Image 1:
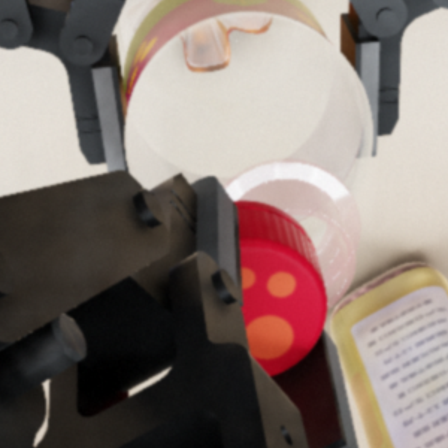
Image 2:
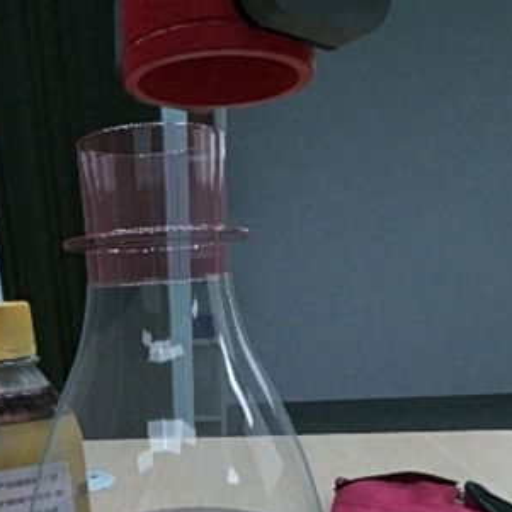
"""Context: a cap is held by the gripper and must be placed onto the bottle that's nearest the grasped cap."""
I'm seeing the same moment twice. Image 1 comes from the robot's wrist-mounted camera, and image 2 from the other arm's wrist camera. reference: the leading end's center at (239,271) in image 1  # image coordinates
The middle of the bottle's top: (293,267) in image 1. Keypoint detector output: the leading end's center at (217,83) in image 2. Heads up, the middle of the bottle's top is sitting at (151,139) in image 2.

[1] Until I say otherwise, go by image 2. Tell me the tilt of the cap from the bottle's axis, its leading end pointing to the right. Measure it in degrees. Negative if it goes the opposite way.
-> -2

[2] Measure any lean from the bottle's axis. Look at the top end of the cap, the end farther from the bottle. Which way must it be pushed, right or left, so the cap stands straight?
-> Left

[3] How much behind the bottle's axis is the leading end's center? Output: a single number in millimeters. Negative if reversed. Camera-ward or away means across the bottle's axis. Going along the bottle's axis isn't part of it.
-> -3
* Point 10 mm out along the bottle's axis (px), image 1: (301,291)
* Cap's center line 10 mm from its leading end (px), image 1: (243,298)
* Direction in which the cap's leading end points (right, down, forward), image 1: [-0.08, -0.41, 0.91]
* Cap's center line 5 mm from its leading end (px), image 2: (218,42)
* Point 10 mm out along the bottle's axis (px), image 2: (147,64)
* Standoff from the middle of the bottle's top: 6 mm
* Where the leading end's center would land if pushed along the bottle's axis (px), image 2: (218,131)
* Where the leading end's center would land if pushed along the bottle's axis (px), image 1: (236,257)

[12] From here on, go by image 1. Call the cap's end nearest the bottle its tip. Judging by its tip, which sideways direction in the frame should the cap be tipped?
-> Left

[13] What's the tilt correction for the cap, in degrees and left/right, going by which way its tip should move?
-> 2° left
